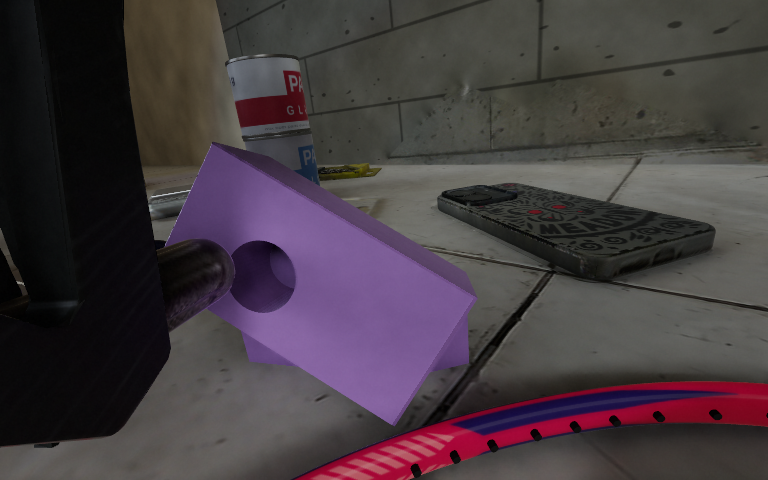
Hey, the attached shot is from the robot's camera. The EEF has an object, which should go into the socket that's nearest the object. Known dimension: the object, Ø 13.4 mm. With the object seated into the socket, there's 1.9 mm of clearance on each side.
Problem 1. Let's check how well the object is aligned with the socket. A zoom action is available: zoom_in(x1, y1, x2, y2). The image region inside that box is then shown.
zoom_in(110, 150, 320, 360)
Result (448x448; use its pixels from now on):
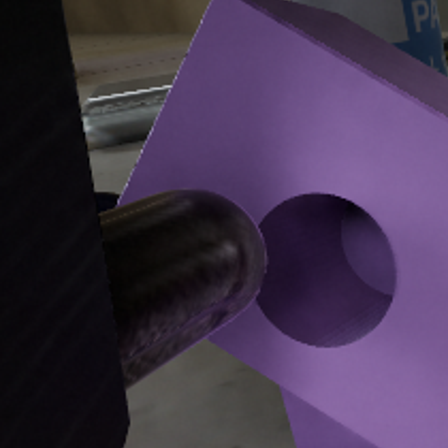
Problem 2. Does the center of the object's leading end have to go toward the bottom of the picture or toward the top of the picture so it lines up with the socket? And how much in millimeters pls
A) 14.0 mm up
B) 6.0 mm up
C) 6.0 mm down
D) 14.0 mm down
C
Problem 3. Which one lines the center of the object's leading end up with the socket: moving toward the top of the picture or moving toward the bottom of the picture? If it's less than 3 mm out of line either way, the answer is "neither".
down
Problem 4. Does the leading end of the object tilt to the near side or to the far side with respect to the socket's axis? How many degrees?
near side, 3 deg
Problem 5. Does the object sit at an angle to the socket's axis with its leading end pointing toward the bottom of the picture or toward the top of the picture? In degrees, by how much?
up, 7 deg
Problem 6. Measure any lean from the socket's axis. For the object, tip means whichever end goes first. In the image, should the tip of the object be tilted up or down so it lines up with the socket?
down
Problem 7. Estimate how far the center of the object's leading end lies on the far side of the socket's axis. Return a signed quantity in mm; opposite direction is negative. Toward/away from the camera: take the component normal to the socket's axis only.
+4.1
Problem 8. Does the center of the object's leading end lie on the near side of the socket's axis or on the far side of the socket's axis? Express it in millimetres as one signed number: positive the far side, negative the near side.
+4.1
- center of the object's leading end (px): (216, 247)
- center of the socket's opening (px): (321, 271)
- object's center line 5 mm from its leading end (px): (182, 263)
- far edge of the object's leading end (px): (165, 265)
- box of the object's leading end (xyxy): [158, 186, 274, 306]
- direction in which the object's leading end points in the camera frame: [0.14, -0.23, 0.96]
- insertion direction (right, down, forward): [0.14, -0.11, 0.98]
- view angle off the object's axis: 38 deg
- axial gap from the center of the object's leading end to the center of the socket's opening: 9.3 mm
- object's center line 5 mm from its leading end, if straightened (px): (182, 257)
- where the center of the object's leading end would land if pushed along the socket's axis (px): (268, 231)
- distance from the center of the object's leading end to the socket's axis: 7.2 mm
